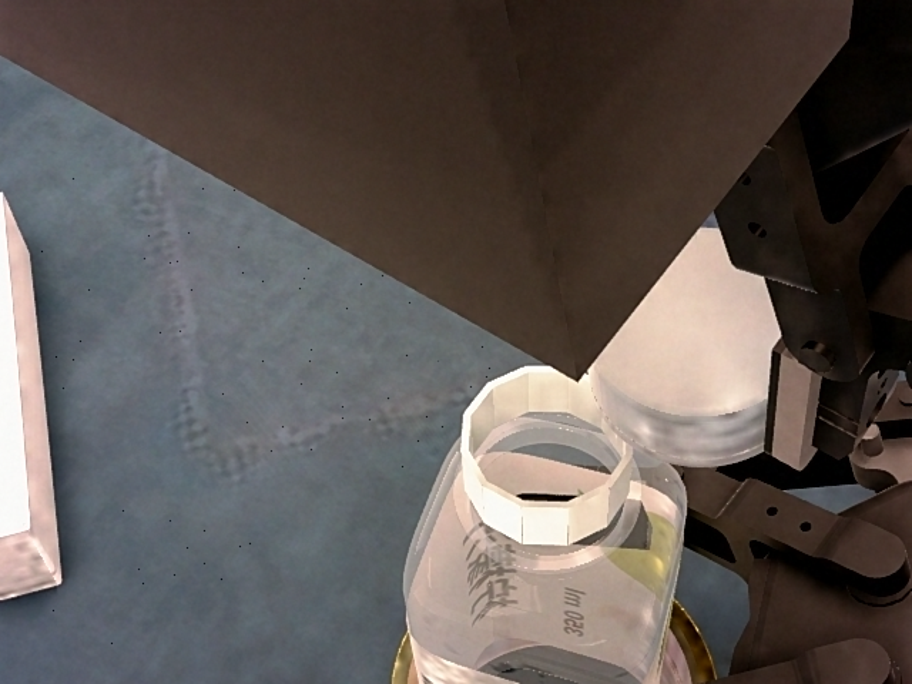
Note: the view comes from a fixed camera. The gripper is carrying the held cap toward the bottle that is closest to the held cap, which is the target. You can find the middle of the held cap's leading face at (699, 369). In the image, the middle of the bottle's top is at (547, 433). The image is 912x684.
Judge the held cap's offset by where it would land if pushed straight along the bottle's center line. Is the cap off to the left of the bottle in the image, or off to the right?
It's off to the right.
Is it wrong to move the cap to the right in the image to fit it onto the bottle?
Yes
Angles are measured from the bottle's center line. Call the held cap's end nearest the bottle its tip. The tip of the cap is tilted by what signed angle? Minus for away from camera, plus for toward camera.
-7°
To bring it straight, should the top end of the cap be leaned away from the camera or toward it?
Lean it 7 degrees away from the camera.
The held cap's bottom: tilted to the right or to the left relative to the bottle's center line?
right
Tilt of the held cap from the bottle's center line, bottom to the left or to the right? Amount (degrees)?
right, 6°
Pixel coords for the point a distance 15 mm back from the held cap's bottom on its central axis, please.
(698, 326)
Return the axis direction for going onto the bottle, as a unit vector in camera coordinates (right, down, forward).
[0.06, 0.62, 0.78]
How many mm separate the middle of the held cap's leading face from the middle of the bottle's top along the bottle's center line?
20 mm
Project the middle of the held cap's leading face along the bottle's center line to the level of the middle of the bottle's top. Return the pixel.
(689, 431)
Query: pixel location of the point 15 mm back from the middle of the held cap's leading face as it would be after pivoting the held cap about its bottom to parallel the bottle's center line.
(707, 317)
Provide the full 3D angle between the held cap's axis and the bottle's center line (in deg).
9°
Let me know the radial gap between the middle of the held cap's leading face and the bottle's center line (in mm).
28 mm
